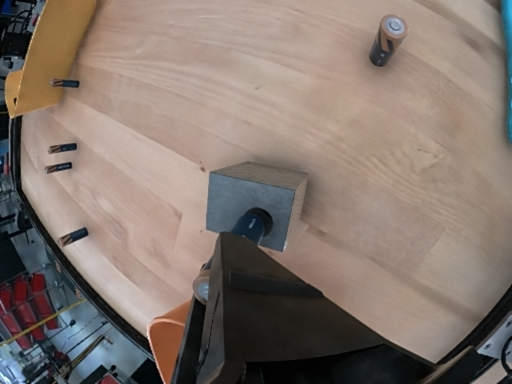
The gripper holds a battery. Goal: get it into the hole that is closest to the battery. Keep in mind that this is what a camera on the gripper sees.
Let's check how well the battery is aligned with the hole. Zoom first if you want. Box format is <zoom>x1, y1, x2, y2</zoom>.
<zoom>200, 180, 300, 280</zoom>
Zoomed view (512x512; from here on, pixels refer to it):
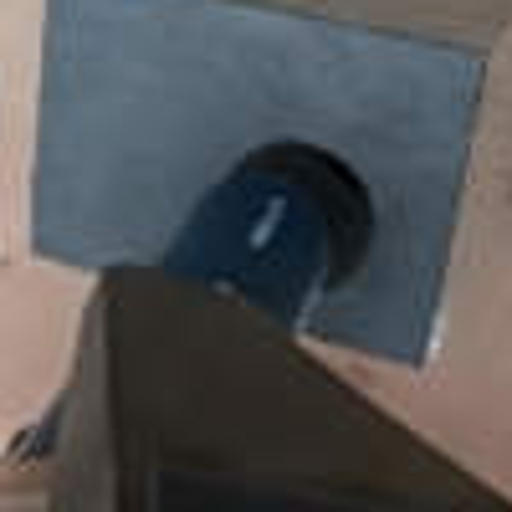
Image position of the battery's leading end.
(259, 240)
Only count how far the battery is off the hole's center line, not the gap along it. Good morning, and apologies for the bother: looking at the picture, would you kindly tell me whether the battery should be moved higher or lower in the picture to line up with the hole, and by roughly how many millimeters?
Higher, by 1.1 mm
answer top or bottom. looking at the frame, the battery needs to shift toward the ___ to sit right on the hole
top
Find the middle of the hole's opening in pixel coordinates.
(295, 219)
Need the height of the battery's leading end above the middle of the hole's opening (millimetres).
3.6 mm
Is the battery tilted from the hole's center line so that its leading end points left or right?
left
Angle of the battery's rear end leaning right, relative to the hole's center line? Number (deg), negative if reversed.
6
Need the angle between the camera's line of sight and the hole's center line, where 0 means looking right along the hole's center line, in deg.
28°
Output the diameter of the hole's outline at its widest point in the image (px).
165 px
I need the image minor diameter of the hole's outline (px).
145 px
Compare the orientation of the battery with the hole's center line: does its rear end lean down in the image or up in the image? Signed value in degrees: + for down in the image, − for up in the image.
4
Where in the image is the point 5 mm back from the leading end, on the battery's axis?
(246, 264)
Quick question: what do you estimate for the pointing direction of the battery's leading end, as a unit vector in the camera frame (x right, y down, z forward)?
[0.23, -0.30, 0.93]
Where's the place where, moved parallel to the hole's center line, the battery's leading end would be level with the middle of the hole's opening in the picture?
(272, 227)
